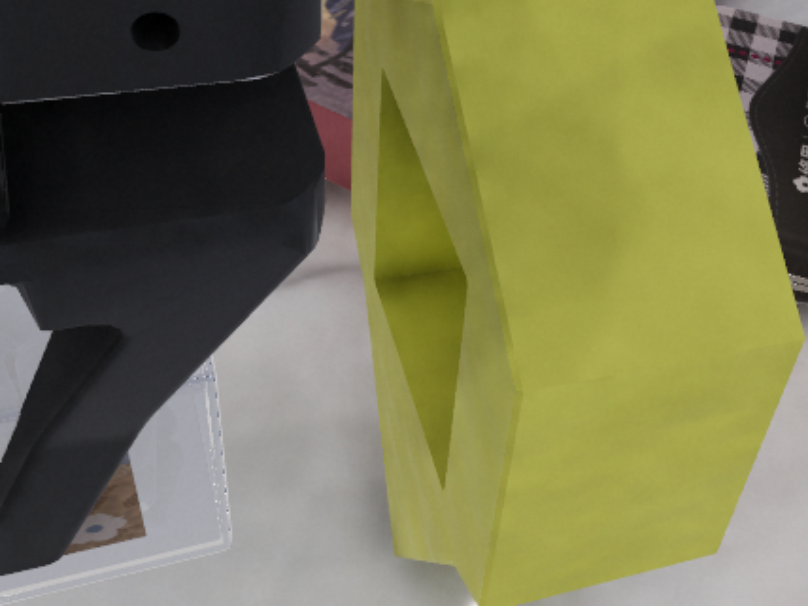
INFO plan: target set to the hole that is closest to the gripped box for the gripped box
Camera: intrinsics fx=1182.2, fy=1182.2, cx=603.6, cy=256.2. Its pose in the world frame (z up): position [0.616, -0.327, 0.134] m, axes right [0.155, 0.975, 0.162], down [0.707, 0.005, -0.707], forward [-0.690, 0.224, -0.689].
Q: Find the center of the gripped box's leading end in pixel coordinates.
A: (197, 330)

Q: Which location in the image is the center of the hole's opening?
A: (413, 281)

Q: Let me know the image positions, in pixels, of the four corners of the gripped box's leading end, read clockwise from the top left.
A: (159, 97), (217, 376), (234, 551), (184, 299)

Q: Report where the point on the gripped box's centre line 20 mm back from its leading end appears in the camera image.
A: (30, 359)

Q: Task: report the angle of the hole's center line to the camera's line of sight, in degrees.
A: 78°

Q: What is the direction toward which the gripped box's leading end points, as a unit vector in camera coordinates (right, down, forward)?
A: [0.92, -0.16, 0.37]

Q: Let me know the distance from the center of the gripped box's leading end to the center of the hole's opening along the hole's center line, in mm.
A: 30.5 mm

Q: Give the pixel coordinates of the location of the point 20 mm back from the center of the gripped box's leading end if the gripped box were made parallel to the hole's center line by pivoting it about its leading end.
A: (30, 356)

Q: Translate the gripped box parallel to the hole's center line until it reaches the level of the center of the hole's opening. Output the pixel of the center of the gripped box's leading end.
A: (425, 295)

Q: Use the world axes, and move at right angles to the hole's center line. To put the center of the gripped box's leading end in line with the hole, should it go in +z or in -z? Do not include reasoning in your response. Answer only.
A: -z

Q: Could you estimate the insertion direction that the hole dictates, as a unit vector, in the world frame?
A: [-0.20, 0.98, 0.00]

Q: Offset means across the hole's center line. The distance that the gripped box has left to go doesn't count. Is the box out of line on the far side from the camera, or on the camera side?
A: On the camera side, 6.8 mm.

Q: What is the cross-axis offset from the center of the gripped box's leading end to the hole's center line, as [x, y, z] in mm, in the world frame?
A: [-6.1, -1.3, -3.5]

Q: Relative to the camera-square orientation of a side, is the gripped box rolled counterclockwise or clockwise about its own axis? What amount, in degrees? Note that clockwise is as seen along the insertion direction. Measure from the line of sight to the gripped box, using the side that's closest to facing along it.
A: Counterclockwise, 35°

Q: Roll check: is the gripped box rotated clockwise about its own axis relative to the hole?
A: Yes

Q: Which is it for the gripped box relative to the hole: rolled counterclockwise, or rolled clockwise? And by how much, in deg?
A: Clockwise, 7°

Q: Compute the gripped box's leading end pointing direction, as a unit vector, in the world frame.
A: [-0.22, 0.97, 0.01]

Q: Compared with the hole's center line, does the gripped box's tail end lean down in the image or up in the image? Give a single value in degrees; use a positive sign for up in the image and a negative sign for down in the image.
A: -1

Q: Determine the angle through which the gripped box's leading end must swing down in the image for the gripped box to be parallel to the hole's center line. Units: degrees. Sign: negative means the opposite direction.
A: +1
